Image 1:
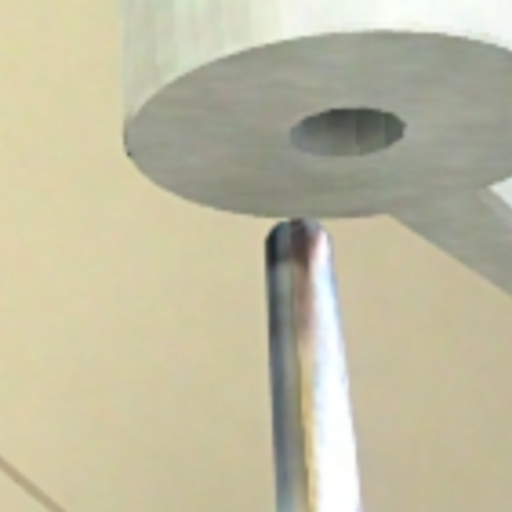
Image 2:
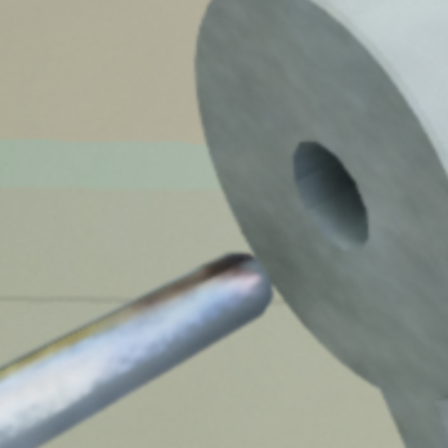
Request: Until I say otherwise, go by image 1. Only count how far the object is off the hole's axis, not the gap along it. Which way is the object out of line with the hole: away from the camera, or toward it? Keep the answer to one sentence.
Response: It is out of line away from the camera.

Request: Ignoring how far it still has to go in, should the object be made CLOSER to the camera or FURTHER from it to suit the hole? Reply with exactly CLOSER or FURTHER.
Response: CLOSER

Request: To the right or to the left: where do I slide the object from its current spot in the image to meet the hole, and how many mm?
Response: To the right, 5.8 mm

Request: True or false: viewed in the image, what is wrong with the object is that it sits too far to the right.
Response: False

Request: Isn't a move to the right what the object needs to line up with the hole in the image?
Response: Yes
